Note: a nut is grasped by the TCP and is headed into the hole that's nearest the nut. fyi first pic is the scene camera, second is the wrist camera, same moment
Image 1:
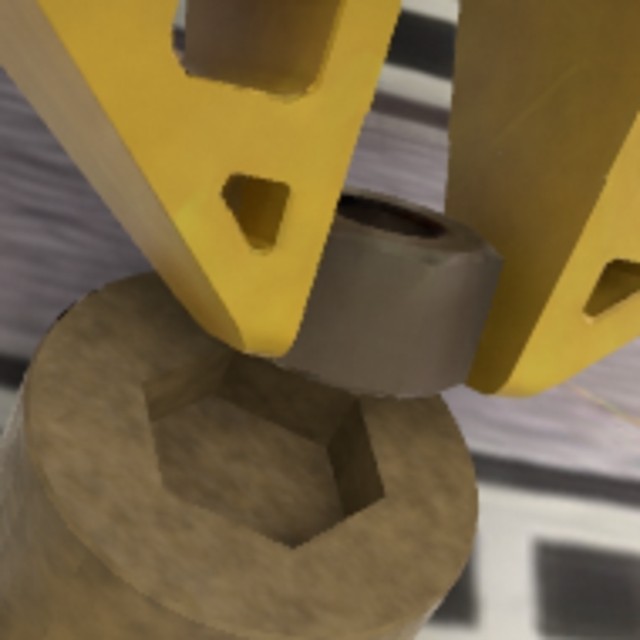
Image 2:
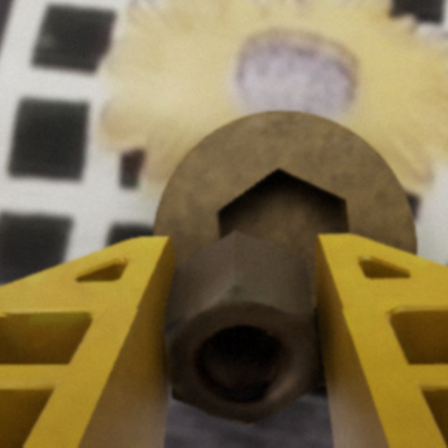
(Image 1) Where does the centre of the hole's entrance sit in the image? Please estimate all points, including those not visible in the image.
(265, 440)
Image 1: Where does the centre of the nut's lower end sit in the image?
(347, 358)
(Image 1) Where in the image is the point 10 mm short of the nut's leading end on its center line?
(376, 247)
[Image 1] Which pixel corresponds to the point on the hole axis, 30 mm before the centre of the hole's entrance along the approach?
(403, 189)
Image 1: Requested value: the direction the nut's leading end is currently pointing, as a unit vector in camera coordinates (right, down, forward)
[-0.29, 0.91, 0.31]
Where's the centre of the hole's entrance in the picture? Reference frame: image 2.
(284, 244)
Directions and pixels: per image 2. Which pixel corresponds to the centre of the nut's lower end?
(241, 293)
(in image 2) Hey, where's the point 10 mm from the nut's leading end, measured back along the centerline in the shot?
(241, 345)
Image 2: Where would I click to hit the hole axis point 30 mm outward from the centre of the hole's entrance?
(299, 273)
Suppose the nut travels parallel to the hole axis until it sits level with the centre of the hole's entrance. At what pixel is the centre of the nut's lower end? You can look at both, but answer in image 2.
(242, 287)
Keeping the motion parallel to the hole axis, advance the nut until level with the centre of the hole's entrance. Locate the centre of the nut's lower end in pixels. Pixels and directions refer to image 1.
(326, 395)
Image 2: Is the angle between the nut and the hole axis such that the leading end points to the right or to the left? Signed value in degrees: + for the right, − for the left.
0
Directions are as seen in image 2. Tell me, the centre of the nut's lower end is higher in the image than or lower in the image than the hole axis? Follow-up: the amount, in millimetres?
lower, 5.9 mm
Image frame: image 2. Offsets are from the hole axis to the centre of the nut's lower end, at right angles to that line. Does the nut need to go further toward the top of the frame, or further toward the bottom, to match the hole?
Further toward the top
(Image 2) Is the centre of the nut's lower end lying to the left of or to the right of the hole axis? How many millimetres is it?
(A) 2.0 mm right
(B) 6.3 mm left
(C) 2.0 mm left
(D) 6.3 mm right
B
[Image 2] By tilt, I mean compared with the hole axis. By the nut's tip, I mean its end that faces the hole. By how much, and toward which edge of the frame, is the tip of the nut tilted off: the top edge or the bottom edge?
29° toward the top edge
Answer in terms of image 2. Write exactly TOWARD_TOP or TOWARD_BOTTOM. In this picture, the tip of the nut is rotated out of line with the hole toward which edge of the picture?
TOWARD_TOP
